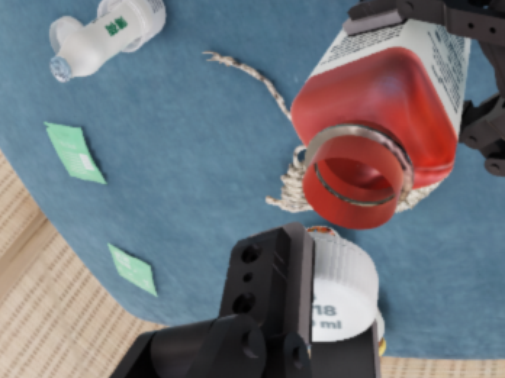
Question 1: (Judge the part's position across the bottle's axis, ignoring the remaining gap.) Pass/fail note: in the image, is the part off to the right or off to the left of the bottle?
Off to the left
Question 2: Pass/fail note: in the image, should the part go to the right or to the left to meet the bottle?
To the right
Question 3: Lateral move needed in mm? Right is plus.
1 mm
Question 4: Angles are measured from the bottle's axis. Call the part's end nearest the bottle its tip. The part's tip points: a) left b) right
a
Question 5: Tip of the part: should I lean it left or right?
Right.
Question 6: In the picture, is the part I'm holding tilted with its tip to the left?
Yes
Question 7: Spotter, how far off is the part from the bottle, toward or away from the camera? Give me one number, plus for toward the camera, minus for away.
-7 mm
